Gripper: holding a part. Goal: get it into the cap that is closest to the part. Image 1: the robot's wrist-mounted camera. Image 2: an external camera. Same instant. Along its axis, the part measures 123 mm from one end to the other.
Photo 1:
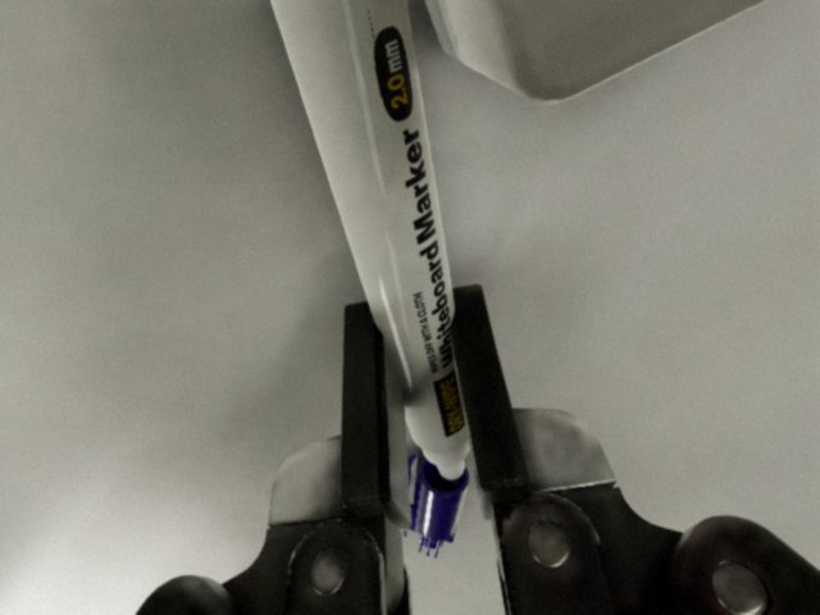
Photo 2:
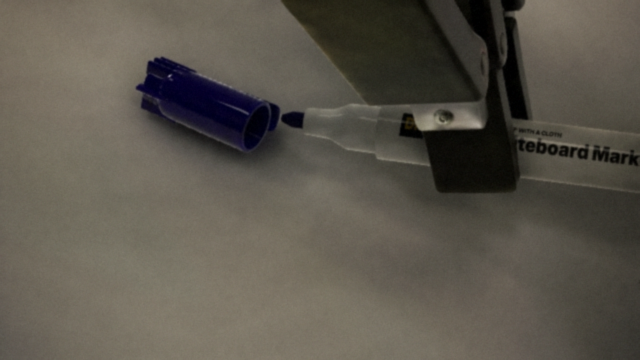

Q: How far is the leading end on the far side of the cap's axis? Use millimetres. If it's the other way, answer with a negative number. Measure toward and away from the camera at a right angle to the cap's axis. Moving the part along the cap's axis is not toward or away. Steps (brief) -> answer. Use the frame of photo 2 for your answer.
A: Photo 2: leading end at [280, 117], cap at [256, 127]
Photo 1: leading end at [454, 479], cap at [444, 472]
Let g be the gap along the axis, d the offset away from photo 2's camera, and s the offset downward in photo 2
s ≈ -5.1 mm
In photo 2 it looks 5.0 mm out along the axis: 0.91 g + 0.42 d = 5.0
In photo 1 it looks 3.1 mm across the axis (right is positive): -0.89 d + 0.46 s = 3.1
Solving: g = 8.3 mm, d = -6.1 mm
Answer: -6.1
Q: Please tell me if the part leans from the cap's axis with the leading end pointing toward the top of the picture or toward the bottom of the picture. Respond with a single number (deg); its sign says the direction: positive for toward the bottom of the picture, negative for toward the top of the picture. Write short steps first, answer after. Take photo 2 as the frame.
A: Leading end at [280, 117]
50 mm back along its center line: [460, 140]
If it were straight, that would be at [443, 186]
The difference has a component of 49.4 px toward the top of the picture
At about 3.83 px/mm, that's 49.4 / 3.83 = 12.9 mm
Its tail end leans asin(12.9 / 50) = 15° that way, so its leading end points toward the bottom of the picture
Answer: 15
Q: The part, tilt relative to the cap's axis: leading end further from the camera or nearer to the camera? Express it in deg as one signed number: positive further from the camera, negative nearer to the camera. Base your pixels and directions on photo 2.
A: -7
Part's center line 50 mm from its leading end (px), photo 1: [427, 367]
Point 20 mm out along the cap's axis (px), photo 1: [453, 430]
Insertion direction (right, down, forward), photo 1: [-0.07, 0.82, 0.57]
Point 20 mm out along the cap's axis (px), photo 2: [317, 153]
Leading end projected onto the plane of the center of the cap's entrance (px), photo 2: [255, 107]
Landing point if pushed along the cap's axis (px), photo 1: [450, 496]
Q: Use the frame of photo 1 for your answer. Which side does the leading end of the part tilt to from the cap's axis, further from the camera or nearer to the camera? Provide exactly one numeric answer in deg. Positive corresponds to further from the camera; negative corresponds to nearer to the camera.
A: 11
